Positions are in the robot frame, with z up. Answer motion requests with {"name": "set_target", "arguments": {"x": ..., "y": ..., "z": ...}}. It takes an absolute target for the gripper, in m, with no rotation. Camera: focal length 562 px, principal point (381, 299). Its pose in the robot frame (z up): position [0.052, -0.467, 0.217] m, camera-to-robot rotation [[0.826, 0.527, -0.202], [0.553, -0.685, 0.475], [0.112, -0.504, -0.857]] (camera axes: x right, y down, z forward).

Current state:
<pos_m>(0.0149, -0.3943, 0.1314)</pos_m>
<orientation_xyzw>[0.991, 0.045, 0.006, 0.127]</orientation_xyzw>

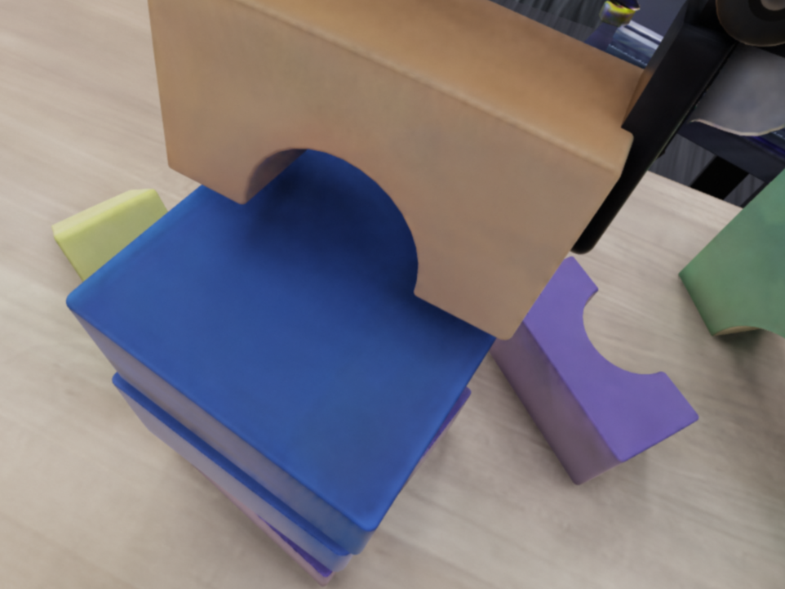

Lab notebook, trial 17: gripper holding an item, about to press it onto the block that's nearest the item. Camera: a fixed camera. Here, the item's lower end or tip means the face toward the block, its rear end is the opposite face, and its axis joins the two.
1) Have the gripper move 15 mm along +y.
{"name": "set_target", "arguments": {"x": 0.0149, "y": -0.3793, "z": 0.1314}}
